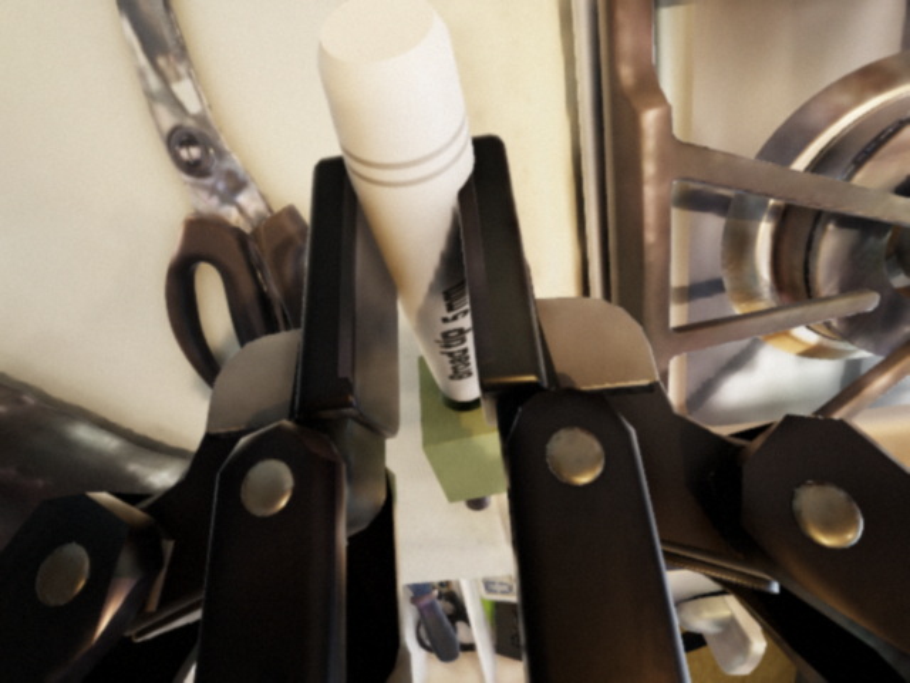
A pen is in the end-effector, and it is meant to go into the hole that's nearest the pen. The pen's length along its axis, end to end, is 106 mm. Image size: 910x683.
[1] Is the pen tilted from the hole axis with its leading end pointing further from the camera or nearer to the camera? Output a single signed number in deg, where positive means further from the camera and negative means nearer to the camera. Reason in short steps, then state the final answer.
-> If it were straight, the pen would be seen about 41° from end-on
It's seen about 19° from end-on
Its rear end leans 41 - 19 = 22° nearer to the camera, so its leading end points further from the camera
Final answer: 22
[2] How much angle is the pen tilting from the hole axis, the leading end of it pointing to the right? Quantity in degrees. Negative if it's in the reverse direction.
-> 0
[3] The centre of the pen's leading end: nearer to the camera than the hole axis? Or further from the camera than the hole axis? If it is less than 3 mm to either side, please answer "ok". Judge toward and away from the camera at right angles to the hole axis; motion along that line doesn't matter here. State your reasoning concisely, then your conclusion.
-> Leading end at (463, 375), hole at (466, 388)
Gap along the axis ≈ 6.4 mm
Pushed straight in, it lands at (467, 386)
Its miss has a component of 1.2 px further from the camera
Scale that way ≈ 2.26 px/mm
Offset = 1.2 / 2.26 = 0.5 mm
Final answer: ok
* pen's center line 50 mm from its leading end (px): (445, 304)
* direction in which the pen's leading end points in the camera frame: [0.10, 0.39, 0.92]
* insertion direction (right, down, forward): [0.20, 0.70, 0.69]
